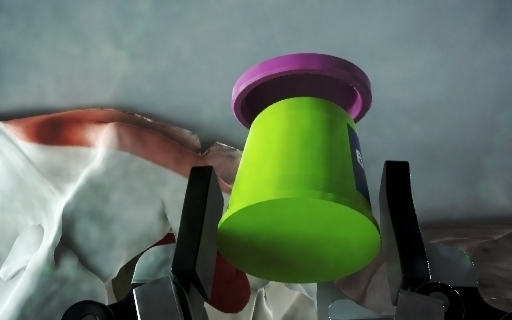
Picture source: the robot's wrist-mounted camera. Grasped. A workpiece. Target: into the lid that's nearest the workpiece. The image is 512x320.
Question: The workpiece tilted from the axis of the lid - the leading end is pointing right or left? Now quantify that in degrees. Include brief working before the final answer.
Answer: Leading end at x=302, y=134
30 mm back along its center line: x=302, y=200
If it were straight, that would be at x=305, y=213
The difference has a component of 2.4 px left
At about 3.14 px/mm, that's 2.4 / 3.14 = 0.8 mm
Its tail end leans asin(0.8 / 30) = 2° that way, so its leading end points right
Answer: Right, 2°
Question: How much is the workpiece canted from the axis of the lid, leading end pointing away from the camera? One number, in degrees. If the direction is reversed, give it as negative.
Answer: 16
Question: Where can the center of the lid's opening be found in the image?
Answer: x=300, y=108
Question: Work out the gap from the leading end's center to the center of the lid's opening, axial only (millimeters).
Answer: 10.6 mm
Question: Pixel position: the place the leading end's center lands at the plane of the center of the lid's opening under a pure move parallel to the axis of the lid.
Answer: x=301, y=109
